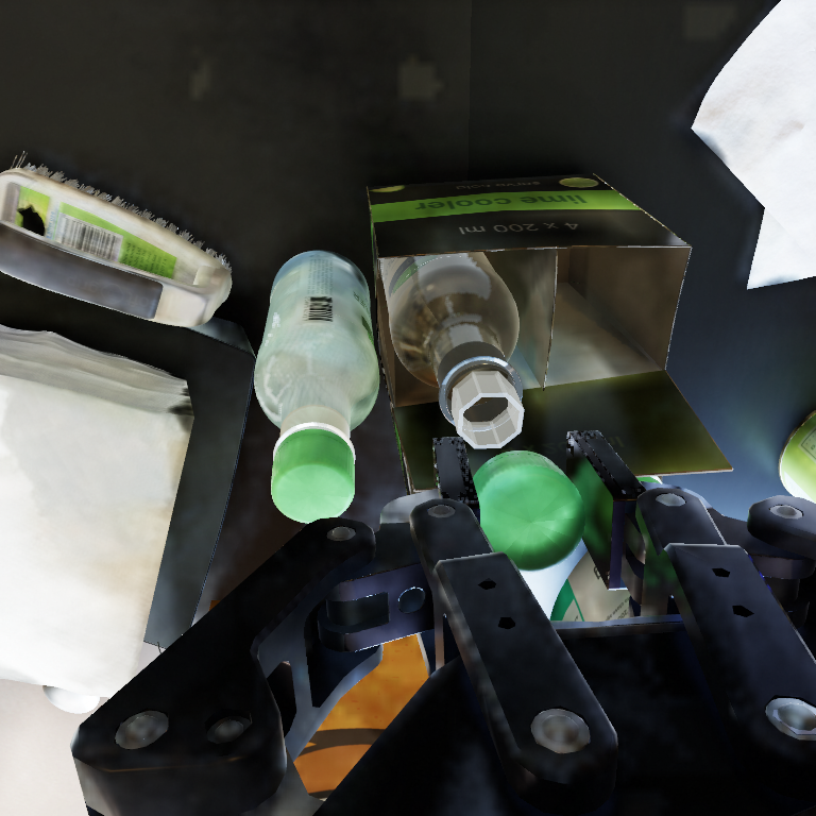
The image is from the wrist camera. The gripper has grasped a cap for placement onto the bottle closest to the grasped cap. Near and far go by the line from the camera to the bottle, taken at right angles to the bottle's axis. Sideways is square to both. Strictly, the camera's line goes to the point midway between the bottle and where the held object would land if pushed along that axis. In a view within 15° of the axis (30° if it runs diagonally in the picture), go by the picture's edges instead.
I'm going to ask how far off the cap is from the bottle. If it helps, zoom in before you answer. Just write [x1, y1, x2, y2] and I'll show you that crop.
[390, 330, 660, 600]
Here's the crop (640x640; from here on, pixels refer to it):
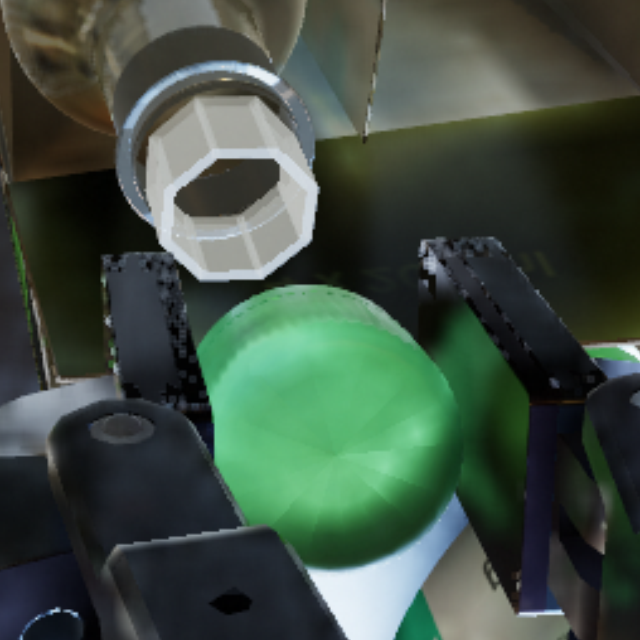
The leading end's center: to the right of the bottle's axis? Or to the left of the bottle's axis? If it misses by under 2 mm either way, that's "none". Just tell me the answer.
none
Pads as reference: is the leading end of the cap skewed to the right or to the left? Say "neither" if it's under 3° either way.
neither
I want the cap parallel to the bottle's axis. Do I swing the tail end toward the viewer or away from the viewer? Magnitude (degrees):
22° away
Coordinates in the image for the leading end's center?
x=303, y=404
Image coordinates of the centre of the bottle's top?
x=238, y=216
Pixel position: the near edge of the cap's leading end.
x=258, y=293
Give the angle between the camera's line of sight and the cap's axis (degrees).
19
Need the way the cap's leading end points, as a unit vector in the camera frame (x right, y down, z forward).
[-0.01, -0.15, 0.99]
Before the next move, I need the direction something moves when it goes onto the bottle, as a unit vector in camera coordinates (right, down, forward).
[-0.09, -0.51, 0.86]
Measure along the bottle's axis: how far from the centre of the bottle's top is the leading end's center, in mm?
36.5 mm
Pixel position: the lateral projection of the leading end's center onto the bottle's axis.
x=308, y=400
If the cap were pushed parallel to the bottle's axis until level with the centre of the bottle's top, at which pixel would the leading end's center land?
x=235, y=219
